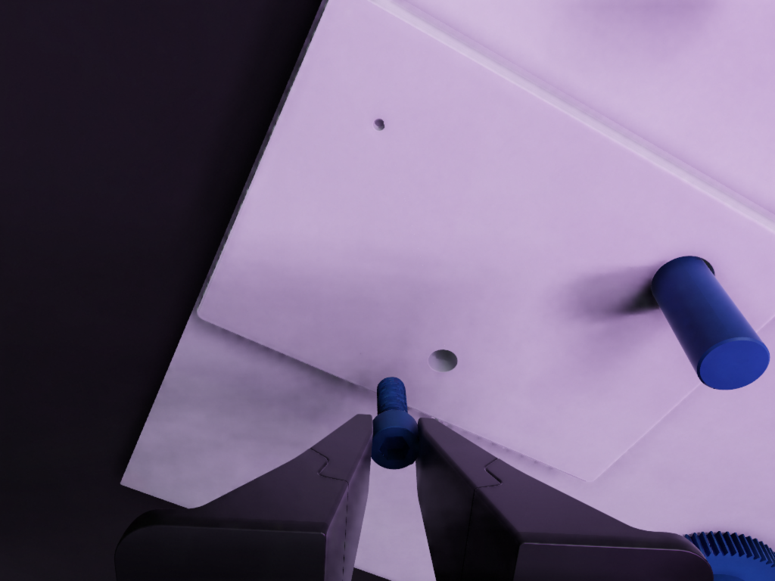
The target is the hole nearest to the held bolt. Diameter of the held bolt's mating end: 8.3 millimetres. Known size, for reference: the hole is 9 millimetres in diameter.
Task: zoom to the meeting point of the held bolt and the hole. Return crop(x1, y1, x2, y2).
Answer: crop(290, 280, 520, 510)
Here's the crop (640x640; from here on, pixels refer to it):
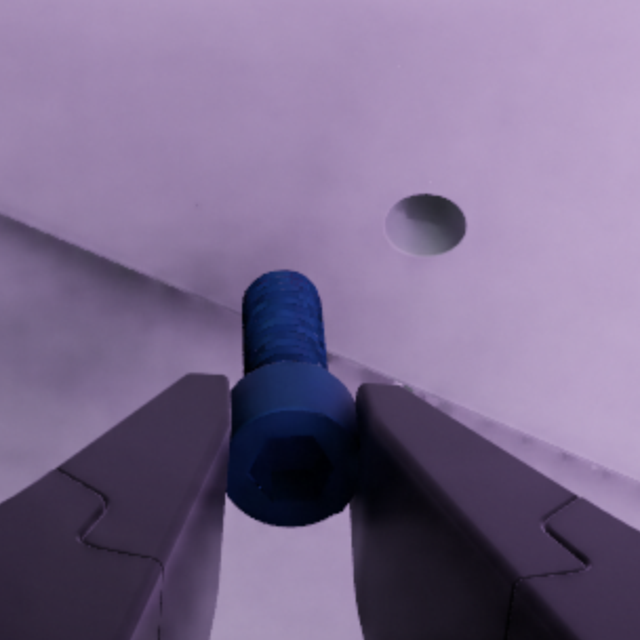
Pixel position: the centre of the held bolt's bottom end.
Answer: (281, 304)
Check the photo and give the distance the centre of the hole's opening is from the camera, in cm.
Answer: 19.7 cm
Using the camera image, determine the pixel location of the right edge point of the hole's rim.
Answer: (465, 227)
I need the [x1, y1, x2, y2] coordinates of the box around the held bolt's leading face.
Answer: [241, 269, 321, 338]
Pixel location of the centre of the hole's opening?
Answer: (425, 226)
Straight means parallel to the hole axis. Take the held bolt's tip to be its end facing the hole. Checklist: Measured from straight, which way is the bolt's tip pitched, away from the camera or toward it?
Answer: The tip is pitched 11° away from the camera.
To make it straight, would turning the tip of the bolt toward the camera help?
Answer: Yes
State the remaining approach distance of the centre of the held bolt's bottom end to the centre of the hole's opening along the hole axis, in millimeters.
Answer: 17.8 mm
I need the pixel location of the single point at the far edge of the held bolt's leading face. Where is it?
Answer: (282, 339)
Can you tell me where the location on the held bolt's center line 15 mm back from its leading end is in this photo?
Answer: (288, 386)
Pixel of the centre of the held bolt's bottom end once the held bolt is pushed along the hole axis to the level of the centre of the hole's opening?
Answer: (289, 197)
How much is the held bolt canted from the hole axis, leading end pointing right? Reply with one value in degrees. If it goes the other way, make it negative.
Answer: -5
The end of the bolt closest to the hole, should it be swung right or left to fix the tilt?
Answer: It should be swung right.
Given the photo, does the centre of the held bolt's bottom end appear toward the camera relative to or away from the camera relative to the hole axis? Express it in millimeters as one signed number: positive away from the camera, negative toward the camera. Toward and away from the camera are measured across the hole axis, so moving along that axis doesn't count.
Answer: -3.7
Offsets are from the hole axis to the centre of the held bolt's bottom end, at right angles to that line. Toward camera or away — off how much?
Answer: 3.7 mm toward the camera.
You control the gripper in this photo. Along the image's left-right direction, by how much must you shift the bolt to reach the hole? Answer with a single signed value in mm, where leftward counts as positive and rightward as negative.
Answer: -15.3 mm
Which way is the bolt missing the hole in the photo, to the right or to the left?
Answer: It's missing it to the left.
